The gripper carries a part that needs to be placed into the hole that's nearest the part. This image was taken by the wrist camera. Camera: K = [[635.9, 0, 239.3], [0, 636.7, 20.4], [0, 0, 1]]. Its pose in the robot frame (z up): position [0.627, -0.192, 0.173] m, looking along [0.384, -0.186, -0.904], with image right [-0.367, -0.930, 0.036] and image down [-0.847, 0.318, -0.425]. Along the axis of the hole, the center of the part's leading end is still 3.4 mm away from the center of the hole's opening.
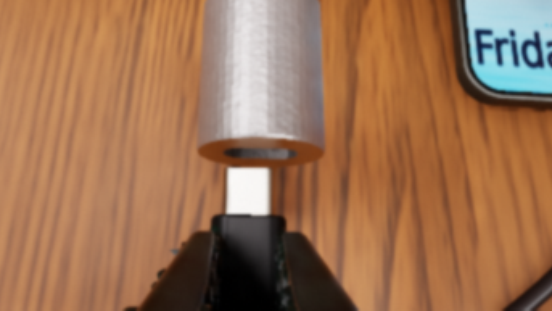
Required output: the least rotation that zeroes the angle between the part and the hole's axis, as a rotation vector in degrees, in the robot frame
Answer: [1, 2, 0]
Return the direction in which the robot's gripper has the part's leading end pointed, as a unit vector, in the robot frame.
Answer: [0.92, -0.38, 0.03]
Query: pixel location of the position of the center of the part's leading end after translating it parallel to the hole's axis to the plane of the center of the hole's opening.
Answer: (249, 148)
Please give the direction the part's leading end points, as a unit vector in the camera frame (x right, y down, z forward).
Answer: [0.02, -0.92, 0.40]
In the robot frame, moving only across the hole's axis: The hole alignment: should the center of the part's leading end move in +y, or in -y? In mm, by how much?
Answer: 2 mm -y
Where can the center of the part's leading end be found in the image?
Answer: (249, 168)
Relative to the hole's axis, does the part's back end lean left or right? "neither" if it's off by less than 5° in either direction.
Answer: neither
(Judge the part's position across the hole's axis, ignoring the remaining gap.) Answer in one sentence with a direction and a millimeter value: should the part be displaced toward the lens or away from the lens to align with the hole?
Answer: It should be displaced 3 mm away from the lens.
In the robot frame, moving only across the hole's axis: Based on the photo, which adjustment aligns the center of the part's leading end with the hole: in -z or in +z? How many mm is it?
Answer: 3 mm -z
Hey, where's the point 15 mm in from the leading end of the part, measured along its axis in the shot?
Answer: (248, 267)
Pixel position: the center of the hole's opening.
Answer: (260, 153)
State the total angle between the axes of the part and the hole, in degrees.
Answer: 1.8
